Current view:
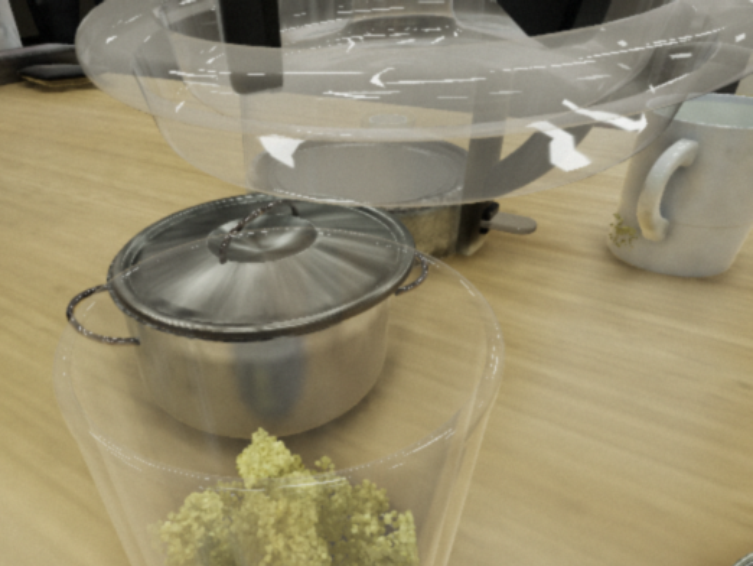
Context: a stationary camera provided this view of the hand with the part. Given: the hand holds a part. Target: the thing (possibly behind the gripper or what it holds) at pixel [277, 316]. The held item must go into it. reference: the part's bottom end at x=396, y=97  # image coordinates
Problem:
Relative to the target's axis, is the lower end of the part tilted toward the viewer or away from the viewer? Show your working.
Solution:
Lower end at x=396, y=97
10 mm back along its center line: x=400, y=26
If it were straight, that would be at x=401, y=24
The difference has a component of 1.1 px toward the viewer
At about 1.1 px/mm, that's 1.1 / 1.1 = 1.0 mm
Its top leans asin(1.0 / 10) = 6° that way, so its lower end points away from the viewer
Answer: Away
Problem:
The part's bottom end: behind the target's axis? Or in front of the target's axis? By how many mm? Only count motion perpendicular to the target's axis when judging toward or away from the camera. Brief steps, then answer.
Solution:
Lower end at x=396, y=97, target at x=277, y=316
Gap along the axis ≈ 39.2 mm
Pushed straight in, it lands at x=382, y=306
Its miss has a component of 10.5 px away from the viewer
Scale that way ≈ 2.73 px/mm
Offset = 10.5 / 2.73 = 3.8 mm
Answer: Behind, 3.8 mm
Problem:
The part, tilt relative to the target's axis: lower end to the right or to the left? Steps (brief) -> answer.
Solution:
Lower end at x=396, y=97
10 mm back along its center line: x=400, y=26
If it were straight, that would be at x=401, y=24
The difference has a component of 2.2 px to the left
At about 6.87 px/mm, that's 2.2 / 6.87 = 0.3 mm
Its top leans asin(0.3 / 10) = 2° that way, so its lower end points to the right
Answer: Right
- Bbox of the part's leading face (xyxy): [163, 35, 668, 214]
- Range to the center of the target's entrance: 10.8 cm
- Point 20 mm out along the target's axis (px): x=271, y=222
